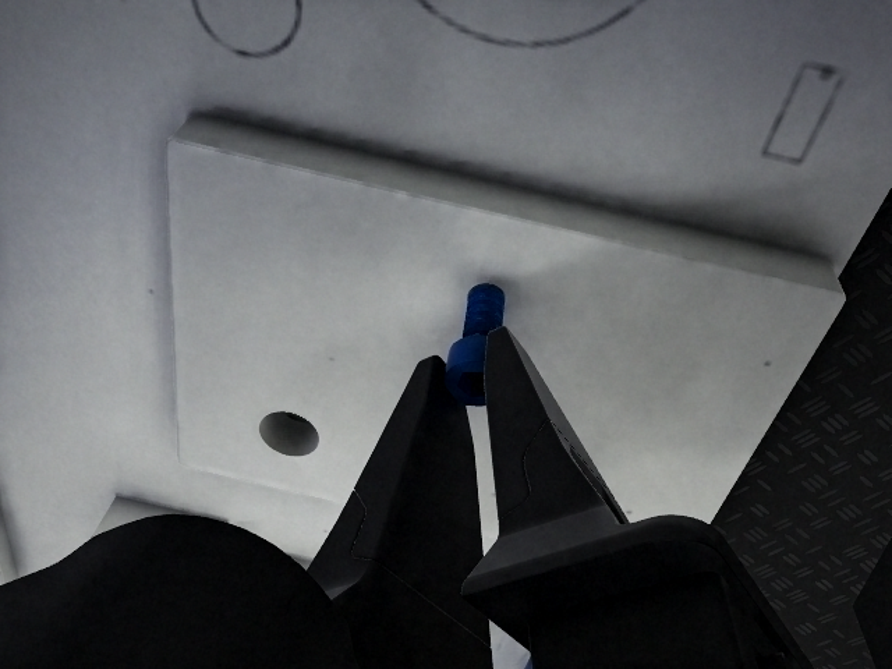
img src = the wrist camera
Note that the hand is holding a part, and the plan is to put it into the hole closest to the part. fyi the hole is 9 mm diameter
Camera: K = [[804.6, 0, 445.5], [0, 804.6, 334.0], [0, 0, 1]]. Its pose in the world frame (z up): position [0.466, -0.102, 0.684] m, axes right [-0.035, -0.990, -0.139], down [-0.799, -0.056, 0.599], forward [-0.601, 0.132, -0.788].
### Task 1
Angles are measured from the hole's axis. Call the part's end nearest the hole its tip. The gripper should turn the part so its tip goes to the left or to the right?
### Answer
So the tip goes to the right.
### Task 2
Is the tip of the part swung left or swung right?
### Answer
It's swung left.
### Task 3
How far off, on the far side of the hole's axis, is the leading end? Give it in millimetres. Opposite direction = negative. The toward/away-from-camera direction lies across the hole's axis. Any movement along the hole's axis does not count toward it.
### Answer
-2.5
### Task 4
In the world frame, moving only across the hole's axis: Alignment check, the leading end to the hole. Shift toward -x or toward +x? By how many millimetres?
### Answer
-x, 2.5 mm
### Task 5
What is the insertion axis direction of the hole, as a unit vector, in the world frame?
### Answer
[0.00, 0.00, -1.00]
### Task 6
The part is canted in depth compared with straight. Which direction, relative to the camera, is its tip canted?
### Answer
Toward the camera
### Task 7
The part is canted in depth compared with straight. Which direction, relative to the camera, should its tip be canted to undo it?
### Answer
Away from the camera
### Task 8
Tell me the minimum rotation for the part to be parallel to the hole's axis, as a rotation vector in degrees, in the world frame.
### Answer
[-1, 3, 0]
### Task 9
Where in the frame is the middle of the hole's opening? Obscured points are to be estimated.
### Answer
(486, 300)
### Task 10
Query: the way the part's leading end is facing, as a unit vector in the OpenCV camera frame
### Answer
[0.12, -0.65, 0.75]
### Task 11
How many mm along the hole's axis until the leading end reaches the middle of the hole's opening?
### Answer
2.7 mm
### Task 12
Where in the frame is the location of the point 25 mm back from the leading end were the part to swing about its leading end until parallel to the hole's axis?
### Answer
(474, 367)
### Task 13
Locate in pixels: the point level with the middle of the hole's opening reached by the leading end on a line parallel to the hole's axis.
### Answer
(487, 291)
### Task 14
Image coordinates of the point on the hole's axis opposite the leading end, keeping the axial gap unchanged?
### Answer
(485, 307)
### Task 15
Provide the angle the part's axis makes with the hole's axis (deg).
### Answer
4 degrees
